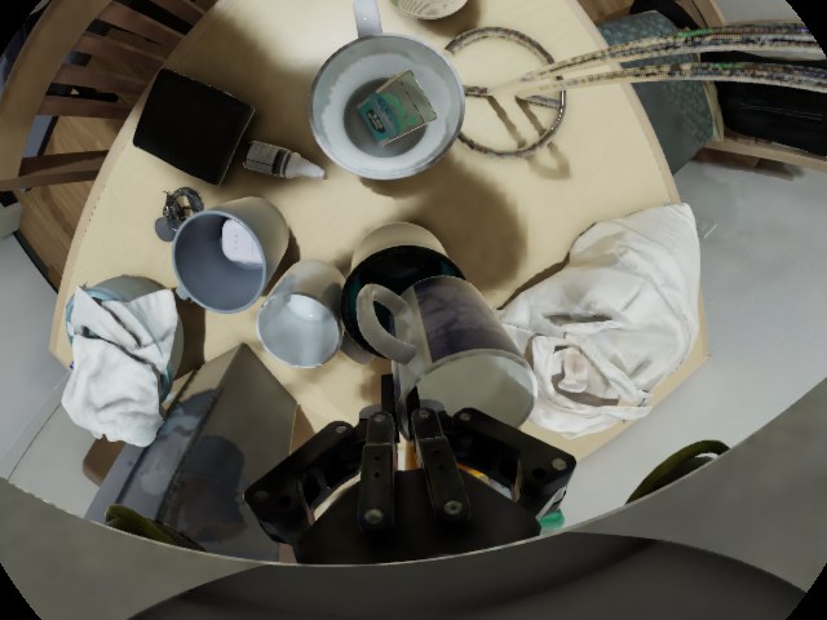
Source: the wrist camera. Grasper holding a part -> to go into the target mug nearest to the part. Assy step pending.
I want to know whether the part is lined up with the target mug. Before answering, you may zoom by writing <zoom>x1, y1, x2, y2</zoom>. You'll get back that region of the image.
<zoom>330, 210, 650, 530</zoom>
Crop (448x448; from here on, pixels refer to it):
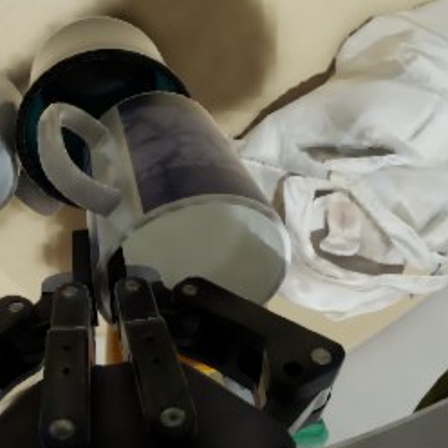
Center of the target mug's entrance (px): [107, 139]
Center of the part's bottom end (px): [153, 156]
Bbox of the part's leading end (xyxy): [83, 91, 220, 213]
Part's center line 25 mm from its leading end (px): [162, 182]
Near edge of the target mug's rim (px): [87, 60]
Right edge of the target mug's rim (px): [190, 120]
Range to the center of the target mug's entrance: 26.0 cm
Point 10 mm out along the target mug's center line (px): [109, 148]
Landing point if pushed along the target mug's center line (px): [148, 141]
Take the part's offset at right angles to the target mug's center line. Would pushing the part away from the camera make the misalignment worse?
Yes
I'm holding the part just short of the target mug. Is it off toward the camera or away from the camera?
It's off away from the camera.
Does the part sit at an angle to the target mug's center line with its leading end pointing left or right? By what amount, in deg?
1° left
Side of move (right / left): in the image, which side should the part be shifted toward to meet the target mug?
Left
